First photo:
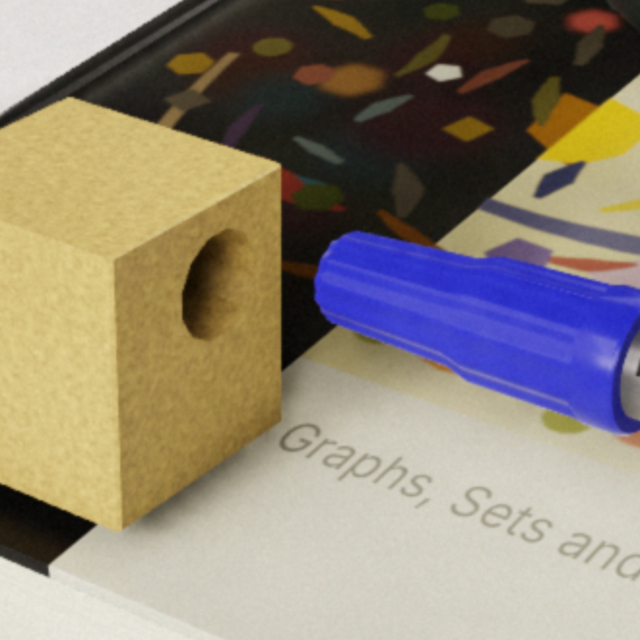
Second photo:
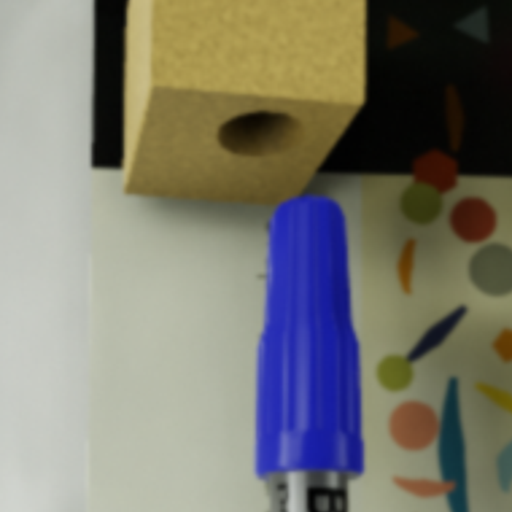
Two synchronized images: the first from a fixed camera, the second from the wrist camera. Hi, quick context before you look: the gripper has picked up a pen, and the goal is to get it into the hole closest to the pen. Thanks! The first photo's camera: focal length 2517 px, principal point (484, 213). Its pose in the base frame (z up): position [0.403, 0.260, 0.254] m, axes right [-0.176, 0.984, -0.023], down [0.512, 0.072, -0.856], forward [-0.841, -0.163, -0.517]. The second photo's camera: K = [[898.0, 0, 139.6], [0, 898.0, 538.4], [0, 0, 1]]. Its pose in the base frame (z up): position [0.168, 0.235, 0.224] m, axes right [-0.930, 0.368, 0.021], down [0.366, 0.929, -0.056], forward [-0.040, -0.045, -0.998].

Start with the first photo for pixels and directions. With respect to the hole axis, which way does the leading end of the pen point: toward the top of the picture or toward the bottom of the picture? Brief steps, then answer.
Leading end at (338, 274)
30 mm back along its center line: (517, 328)
If it were straight, that would be at (517, 335)
The difference has a component of 6.4 px toward the top of the picture
At about 7.33 px/mm, that's 6.4 / 7.33 = 0.9 mm
Its back end leans asin(0.9 / 30) = 2° that way, so its leading end points toward the bottom of the picture
Answer: down
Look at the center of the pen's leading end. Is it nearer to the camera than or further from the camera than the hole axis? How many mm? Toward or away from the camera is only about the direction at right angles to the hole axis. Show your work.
The first photo: leading end at (338, 274), hole at (218, 284)
The second photo: leading end at (307, 210), hole at (260, 135)
Let g be the gap along the axis, d the offset away from the first photo's camera, and s the offset downward in the first photo
s ≈ -6.9 mm
In the first photo it looks 15.5 mm out along the axis: 0.83 g + 0.55 d + 0.01 s = 15.5
In the second photo it looks 8.7 mm across the axis (right is positive): 0.67 d - 0.74 s = 8.7
Solving: g = 15.2 mm, d = 5.4 mm
Answer: further, 5.4 mm
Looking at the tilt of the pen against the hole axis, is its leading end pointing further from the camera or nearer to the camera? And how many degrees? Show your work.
If it were straight, the pen would be seen about 59° from end-on
It's seen about 58° from end-on
Its back end leans 59 - 58 = 1° nearer to the camera, so its leading end points further from the camera
Answer: further, 1 deg
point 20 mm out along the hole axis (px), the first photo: (332, 324)
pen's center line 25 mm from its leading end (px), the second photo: (307, 341)
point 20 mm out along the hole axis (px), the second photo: (259, 238)
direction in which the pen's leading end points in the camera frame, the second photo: [0.01, -1.00, 0.09]
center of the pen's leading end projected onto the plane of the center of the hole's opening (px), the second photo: (307, 130)
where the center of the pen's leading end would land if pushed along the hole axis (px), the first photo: (253, 246)
